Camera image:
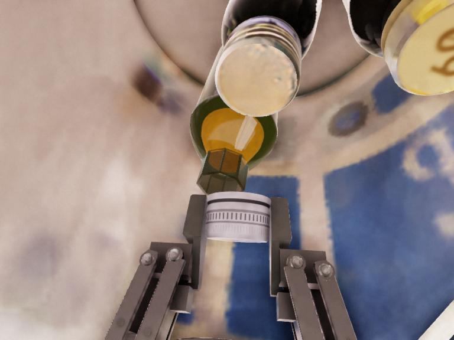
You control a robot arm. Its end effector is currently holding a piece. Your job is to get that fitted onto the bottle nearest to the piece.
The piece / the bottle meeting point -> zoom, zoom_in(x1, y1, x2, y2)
zoom_in(180, 120, 360, 300)
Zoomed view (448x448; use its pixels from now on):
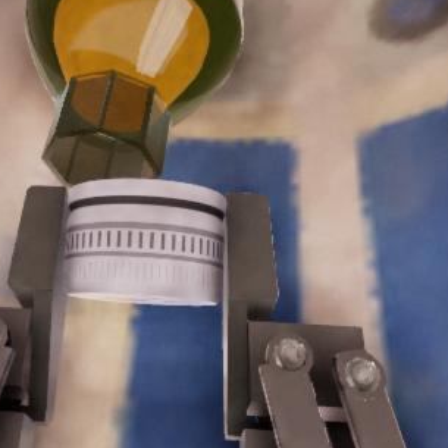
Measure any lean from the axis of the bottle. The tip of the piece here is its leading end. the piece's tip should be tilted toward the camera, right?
no
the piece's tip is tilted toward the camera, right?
yes
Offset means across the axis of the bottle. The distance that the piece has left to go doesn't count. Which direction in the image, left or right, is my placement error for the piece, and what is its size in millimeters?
Right, 9.7 mm
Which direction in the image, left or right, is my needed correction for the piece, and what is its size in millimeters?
Left, 9.7 mm
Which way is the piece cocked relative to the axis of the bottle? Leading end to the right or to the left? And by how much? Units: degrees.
left, 8 degrees
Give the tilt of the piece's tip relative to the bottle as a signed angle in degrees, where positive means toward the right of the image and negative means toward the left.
-8°
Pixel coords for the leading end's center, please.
(146, 197)
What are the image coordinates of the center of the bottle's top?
(101, 166)
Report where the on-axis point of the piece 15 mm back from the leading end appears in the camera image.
(142, 279)
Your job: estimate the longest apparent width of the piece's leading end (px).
156 px
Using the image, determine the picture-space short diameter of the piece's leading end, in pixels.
33 px
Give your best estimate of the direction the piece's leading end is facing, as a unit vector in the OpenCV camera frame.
[0.06, -0.95, 0.32]
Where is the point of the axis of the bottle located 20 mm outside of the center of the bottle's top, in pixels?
(78, 258)
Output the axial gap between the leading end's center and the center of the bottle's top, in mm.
5.4 mm
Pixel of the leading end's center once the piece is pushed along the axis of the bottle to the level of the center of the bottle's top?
(150, 174)
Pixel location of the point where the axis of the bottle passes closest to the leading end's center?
(95, 189)
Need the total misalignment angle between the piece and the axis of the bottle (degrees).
21 degrees
